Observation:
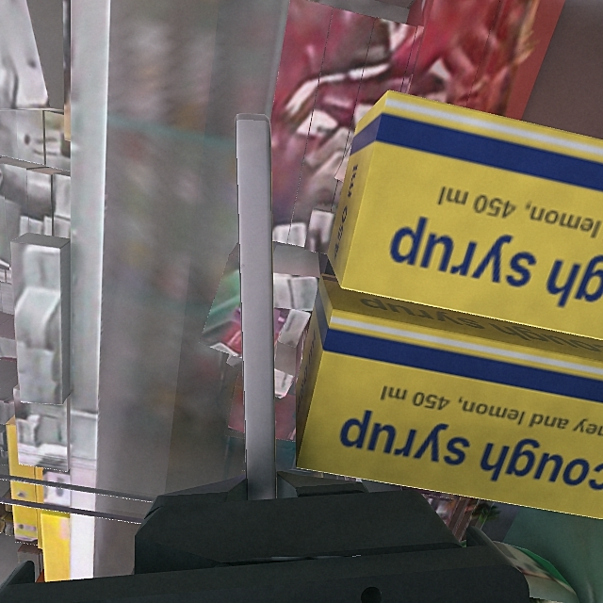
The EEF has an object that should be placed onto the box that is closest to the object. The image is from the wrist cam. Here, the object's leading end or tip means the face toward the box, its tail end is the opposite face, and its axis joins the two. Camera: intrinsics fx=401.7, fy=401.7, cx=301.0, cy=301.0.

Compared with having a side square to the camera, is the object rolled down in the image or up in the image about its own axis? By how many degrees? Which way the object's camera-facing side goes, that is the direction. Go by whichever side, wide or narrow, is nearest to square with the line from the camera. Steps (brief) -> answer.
Across its leading end, its midline runs from [269, 133] to [275, 505]
Square to the camera, that would run from [268, 153] to [277, 541]
So it's rolled about 18° down in the image
So: 18° down

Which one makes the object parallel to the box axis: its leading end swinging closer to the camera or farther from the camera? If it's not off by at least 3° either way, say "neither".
neither

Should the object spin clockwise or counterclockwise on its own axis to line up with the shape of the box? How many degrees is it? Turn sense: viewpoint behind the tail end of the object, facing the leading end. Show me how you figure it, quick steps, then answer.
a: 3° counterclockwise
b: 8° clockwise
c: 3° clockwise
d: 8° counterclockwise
Across its leading end, its midline runs from [269, 133] to [275, 505]
Matched to the box, that would run from [269, 132] to [274, 500]
So it's rolled about 3° counterclockwise
So: c

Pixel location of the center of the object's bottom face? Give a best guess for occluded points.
[272, 339]

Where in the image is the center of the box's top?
[309, 357]

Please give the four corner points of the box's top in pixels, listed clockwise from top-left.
[320, 272], [332, 307], [294, 470], [295, 388]

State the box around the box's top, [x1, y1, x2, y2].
[294, 272, 332, 470]

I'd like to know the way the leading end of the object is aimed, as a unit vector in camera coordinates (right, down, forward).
[1.00, -0.02, 0.10]

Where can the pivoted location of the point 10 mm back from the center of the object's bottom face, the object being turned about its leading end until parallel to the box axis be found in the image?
[249, 334]

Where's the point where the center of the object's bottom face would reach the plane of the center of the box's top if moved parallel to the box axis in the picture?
[314, 347]
